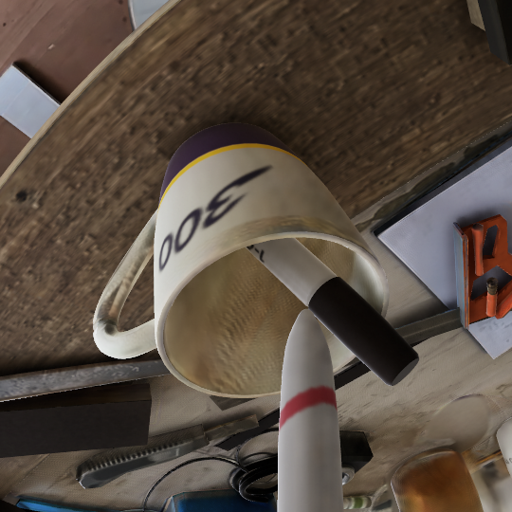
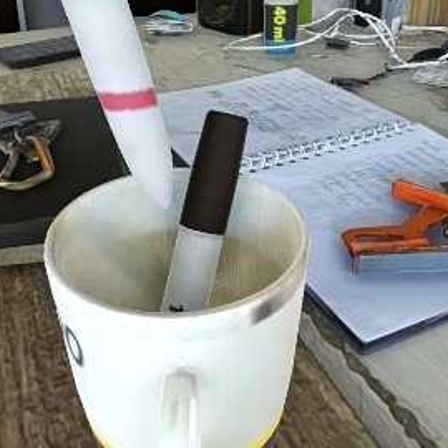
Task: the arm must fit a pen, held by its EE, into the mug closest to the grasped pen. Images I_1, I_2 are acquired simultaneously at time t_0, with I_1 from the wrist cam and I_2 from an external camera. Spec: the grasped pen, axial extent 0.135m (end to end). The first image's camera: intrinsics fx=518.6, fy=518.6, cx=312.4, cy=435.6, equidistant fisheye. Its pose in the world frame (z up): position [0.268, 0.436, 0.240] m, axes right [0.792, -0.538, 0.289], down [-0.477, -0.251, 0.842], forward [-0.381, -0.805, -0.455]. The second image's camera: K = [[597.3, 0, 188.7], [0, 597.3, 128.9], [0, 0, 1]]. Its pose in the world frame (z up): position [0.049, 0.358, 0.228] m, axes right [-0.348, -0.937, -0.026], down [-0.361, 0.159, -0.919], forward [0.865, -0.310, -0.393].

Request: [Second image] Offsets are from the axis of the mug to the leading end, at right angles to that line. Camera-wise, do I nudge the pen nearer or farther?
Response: nearer
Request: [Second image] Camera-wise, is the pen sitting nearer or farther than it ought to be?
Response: farther
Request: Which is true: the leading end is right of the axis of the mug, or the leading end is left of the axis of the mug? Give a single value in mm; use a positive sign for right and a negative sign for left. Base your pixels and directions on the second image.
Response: -2.9
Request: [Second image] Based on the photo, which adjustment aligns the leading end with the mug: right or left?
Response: right
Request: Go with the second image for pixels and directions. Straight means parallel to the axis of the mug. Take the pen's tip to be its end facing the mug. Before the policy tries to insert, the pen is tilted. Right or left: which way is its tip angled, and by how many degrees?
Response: Right, 12 degrees
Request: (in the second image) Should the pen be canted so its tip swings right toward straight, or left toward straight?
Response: Left
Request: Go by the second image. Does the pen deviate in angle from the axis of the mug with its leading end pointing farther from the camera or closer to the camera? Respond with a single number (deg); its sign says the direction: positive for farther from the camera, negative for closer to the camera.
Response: 13
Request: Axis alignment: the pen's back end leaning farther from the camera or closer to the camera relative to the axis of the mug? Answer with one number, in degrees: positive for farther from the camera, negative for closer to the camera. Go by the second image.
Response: -13
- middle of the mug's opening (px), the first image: [275, 326]
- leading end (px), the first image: [306, 310]
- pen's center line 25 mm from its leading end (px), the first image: [307, 360]
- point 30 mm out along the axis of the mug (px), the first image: [298, 393]
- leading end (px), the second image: [166, 207]
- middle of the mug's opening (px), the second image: [176, 230]
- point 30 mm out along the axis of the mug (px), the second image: [172, 147]
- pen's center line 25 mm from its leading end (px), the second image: [147, 152]
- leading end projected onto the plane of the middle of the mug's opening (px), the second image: [166, 211]
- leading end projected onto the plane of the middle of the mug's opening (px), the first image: [305, 307]
